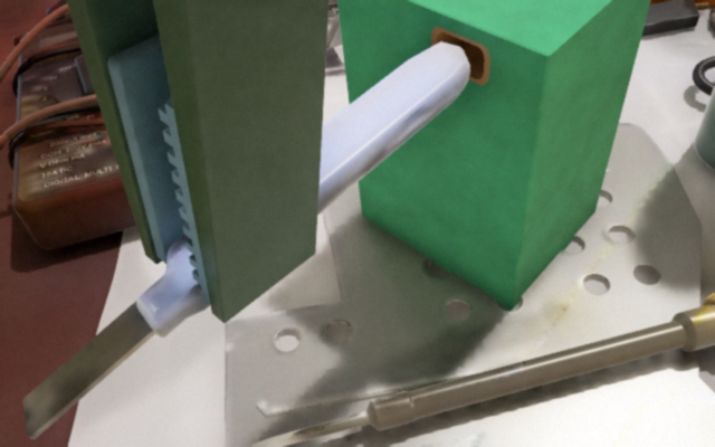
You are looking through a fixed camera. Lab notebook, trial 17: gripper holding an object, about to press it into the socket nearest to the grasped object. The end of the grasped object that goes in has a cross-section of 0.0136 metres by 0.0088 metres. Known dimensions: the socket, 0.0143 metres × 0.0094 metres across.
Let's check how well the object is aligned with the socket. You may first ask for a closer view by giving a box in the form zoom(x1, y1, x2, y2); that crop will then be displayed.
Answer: zoom(310, 0, 520, 210)
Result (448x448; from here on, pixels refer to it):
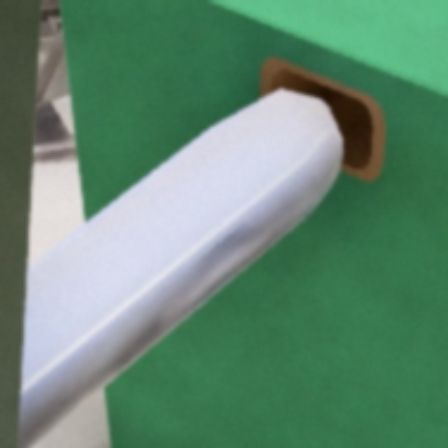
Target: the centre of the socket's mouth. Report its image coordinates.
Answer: [320, 119]
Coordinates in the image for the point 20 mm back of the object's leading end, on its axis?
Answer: [204, 212]
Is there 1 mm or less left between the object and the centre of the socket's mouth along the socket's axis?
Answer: yes
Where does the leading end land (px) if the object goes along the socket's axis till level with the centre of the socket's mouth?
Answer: [322, 116]
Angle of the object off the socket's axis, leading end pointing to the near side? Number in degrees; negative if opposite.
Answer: 2
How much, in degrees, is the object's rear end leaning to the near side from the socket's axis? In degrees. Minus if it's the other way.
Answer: -2
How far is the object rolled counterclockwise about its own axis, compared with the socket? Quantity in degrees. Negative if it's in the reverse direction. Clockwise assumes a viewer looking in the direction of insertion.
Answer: -10
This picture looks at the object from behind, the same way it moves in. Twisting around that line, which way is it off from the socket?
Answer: Clockwise.
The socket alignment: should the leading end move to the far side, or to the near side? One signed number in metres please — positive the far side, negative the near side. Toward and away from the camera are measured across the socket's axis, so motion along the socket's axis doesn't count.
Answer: 0.001
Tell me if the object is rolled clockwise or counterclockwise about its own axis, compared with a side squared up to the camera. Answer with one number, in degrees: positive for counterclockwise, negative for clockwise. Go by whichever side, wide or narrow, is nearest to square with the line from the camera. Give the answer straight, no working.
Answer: 30
